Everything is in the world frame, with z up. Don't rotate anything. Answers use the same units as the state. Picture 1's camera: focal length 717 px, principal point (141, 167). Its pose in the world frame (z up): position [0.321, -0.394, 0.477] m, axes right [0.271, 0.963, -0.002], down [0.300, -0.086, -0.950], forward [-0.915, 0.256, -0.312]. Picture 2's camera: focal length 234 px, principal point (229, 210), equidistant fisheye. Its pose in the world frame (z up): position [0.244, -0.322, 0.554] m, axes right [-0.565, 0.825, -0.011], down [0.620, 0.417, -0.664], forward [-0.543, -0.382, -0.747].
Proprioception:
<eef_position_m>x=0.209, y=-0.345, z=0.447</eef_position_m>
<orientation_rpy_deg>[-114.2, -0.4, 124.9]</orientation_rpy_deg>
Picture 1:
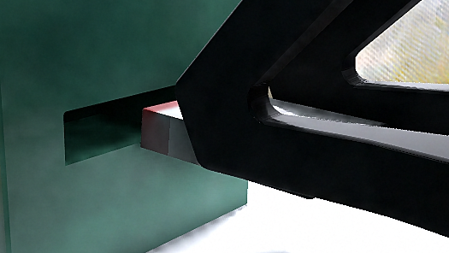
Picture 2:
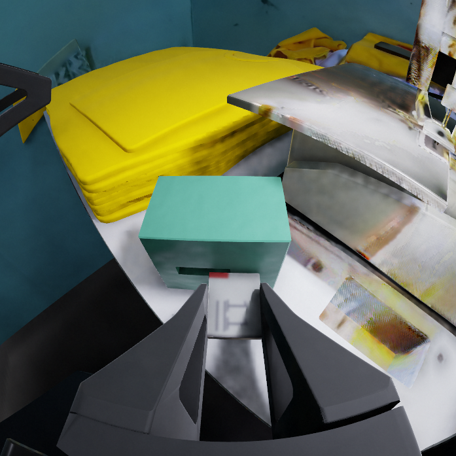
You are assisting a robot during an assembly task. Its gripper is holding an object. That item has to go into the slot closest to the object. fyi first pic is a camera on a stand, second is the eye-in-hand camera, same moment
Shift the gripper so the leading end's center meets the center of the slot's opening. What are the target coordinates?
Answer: x=0.217, y=-0.359, z=0.449
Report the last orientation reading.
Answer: [-114.2, -0.4, 124.9]
